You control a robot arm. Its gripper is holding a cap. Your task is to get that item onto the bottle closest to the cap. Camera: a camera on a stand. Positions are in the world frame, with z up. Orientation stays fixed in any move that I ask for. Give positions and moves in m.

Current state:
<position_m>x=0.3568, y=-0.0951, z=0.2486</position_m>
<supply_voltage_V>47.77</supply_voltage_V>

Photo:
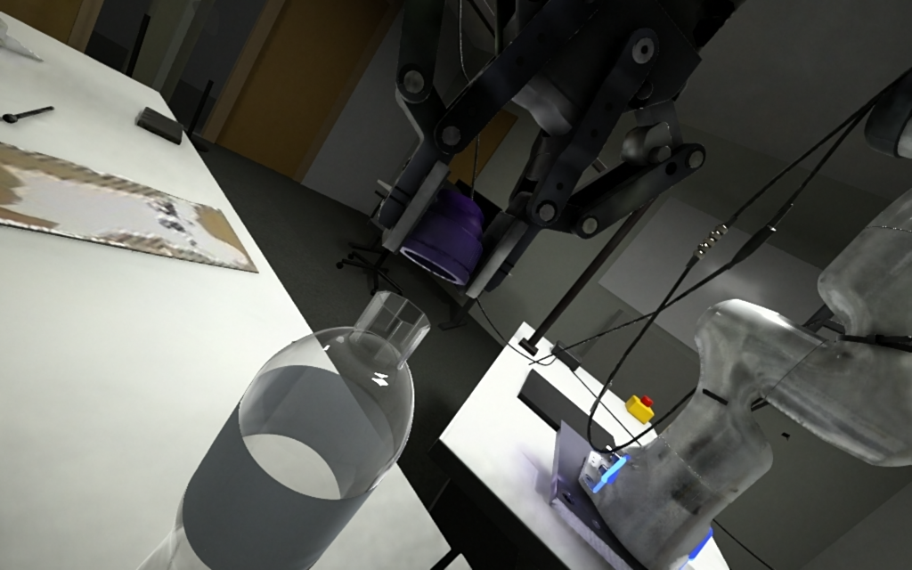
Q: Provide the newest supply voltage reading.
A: 47.77 V
